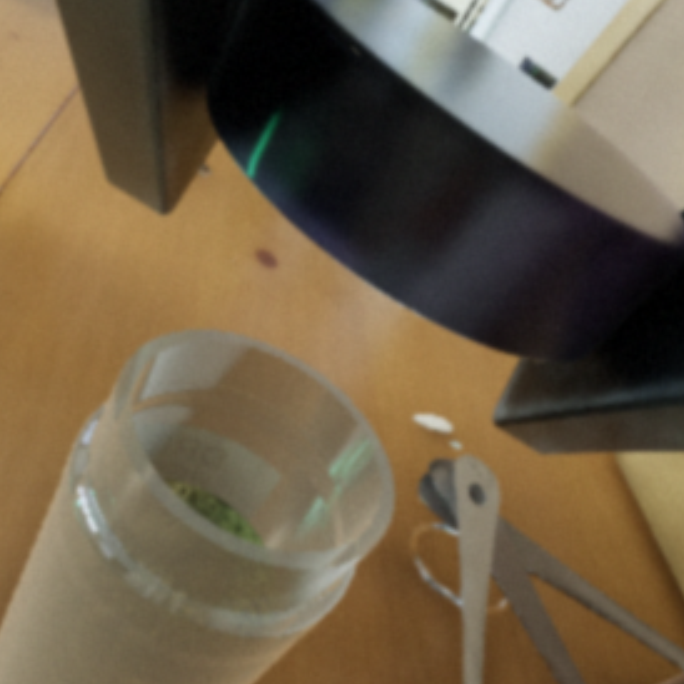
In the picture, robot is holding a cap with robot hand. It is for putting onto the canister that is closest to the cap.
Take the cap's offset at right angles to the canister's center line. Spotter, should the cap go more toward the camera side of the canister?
Yes
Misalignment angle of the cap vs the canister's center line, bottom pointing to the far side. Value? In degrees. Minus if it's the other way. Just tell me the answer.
1
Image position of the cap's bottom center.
[416, 202]
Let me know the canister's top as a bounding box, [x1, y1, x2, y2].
[112, 329, 395, 569]
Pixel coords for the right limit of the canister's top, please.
[392, 519]
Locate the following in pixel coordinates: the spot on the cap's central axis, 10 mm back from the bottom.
[480, 106]
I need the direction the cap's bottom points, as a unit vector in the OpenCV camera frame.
[-0.47, 0.64, 0.61]
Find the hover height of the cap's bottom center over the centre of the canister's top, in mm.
33.6
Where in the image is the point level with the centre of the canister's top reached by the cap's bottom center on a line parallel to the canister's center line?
[267, 424]
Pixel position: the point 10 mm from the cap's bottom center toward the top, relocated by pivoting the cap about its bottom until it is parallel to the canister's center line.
[480, 106]
